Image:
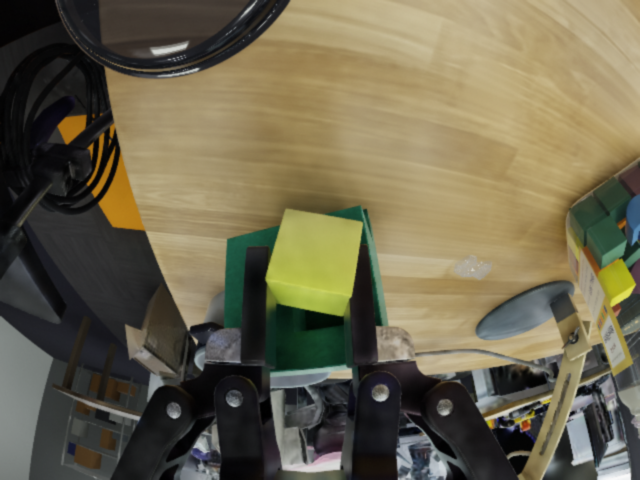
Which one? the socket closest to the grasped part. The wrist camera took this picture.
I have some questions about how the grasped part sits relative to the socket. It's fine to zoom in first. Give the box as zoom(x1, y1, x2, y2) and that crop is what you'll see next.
zoom(230, 200, 400, 370)
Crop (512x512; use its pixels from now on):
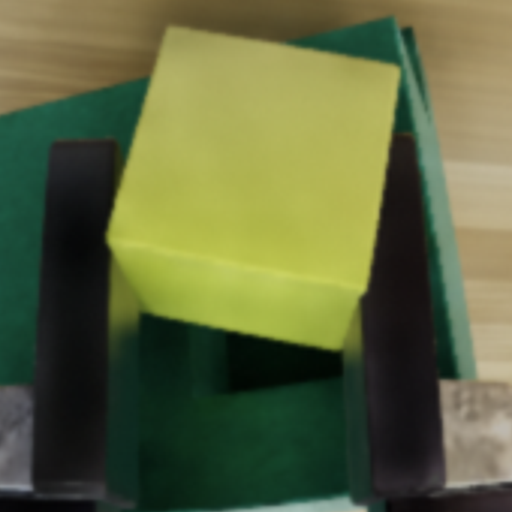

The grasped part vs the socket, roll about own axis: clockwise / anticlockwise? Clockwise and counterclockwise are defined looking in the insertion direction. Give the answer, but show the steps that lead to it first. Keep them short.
Across its leading end, its midline runs from (160, 218) to (358, 255)
Matched to the socket, that would run from (157, 245) to (358, 228)
So it's rolled about 17° clockwise
Answer: Clockwise

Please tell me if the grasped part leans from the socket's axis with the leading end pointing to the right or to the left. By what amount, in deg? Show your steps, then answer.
Leading end at (258, 237)
20 mm back along its center line: (259, 173)
If it were straight, that would be at (202, 179)
The difference has a component of 54.5 px to the right
At about 8.81 px/mm, that's 54.5 / 8.81 = 6.2 mm
Its tail end leans asin(6.2 / 20) = 18° that way, so its leading end points to the left
Answer: 18 degrees left

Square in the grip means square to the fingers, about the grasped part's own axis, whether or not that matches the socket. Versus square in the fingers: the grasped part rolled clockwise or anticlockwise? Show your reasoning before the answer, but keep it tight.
Across its leading end, its midline runs from (160, 218) to (358, 255)
Square in the fingers, that would run from (157, 238) to (359, 235)
So it's rolled about 12° clockwise
Answer: Clockwise

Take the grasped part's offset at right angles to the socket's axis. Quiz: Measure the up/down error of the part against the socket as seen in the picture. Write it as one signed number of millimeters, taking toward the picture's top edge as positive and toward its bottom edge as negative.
+4.7 mm

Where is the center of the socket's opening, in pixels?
(279, 287)

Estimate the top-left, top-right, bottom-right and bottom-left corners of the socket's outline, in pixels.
(180, 214), (364, 175), (392, 367), (192, 398)

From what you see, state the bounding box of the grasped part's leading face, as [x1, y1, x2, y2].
[136, 131, 372, 352]

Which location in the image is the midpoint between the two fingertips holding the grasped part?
(234, 178)

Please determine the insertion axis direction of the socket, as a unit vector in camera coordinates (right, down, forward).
[0.29, 0.43, 0.86]

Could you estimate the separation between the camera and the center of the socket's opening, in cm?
12.0 cm

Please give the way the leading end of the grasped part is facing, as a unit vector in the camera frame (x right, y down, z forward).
[-0.02, 0.46, 0.89]

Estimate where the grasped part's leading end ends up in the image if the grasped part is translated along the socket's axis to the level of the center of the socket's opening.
(275, 254)

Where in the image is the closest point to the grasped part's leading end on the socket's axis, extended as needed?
(262, 271)
